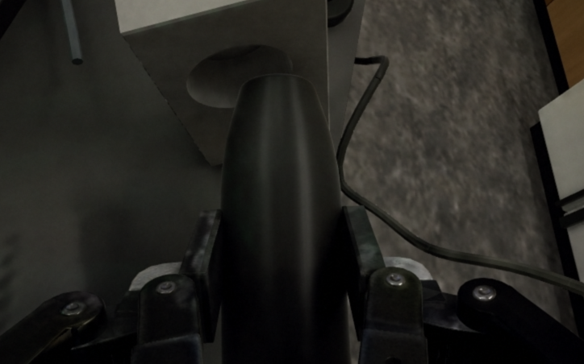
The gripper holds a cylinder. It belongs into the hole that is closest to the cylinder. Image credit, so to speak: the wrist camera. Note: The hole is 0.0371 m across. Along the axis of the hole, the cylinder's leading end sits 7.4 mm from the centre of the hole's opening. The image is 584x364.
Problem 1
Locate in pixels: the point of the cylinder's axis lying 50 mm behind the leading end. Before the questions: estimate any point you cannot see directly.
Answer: (282, 233)
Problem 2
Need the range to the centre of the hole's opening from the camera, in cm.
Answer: 17.2 cm
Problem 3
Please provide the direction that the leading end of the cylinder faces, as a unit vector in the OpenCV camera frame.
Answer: [-0.05, -0.98, 0.19]
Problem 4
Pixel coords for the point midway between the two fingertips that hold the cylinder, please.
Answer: (282, 234)
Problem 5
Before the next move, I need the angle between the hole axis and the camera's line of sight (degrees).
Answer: 57°
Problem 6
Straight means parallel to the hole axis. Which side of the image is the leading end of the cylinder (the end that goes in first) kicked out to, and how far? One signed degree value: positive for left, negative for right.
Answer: -13°
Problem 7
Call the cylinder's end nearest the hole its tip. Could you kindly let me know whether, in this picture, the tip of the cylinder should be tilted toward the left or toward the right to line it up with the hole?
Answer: The tip should be tilted toward the left.
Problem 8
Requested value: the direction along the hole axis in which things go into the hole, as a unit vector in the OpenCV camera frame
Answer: [-0.27, -0.90, 0.35]
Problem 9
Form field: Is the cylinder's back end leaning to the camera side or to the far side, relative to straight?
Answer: The back end leans 10° to the far side.
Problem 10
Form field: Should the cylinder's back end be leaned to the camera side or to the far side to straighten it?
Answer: The back end should be leaned 10° to the camera side.
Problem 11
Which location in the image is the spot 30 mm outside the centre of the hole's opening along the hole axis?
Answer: (261, 155)
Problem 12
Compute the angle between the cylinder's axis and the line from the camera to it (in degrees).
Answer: 69°
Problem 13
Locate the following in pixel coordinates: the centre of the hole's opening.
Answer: (240, 79)
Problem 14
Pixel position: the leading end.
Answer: (277, 85)
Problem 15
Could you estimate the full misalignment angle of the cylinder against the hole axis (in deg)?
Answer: 16°
